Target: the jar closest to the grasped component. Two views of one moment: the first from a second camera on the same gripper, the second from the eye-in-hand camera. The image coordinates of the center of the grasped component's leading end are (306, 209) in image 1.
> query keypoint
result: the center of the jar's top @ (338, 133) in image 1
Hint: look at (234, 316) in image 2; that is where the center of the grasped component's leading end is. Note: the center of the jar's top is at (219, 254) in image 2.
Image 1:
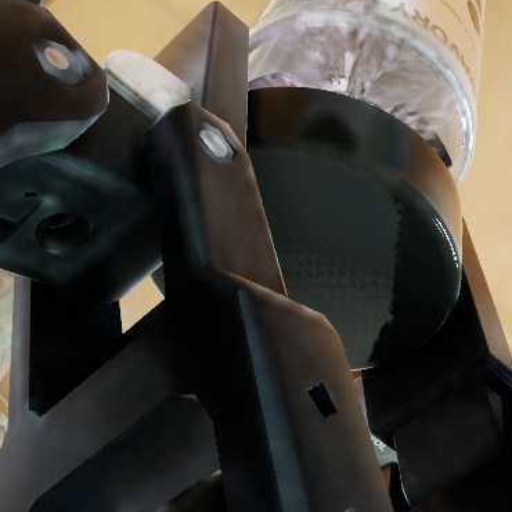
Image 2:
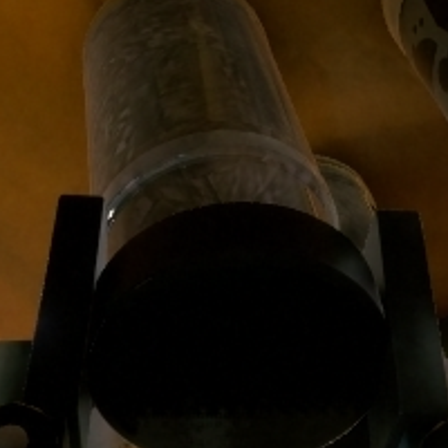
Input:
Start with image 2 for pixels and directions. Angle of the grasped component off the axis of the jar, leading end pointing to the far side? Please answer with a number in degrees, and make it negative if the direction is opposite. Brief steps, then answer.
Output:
If it were straight, the grasped component would be seen about 45° from end-on
It's seen about 43° from end-on
Its back end leans 45 - 43 = 2° to the near side, so its leading end points to the far side
So: +2
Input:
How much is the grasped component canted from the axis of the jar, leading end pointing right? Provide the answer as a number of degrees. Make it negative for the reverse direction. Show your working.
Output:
Leading end at (234, 316)
10 mm back along its center line: (239, 363)
If it were straight, that would be at (245, 363)
The difference has a component of 5.6 px left
At about 6.77 px/mm, that's 5.6 / 6.77 = 0.8 mm
Its back end leans asin(0.8 / 10) = 5° that way, so its leading end points right
So: +5
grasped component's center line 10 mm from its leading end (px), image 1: (294, 259)
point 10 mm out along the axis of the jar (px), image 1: (327, 169)
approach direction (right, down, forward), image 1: [0.27, -0.49, 0.83]
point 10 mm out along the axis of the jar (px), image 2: (227, 293)
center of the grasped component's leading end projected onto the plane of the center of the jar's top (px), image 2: (218, 244)
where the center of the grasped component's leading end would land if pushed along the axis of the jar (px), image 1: (329, 141)
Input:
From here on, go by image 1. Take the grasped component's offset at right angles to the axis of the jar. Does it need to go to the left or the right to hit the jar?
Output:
right
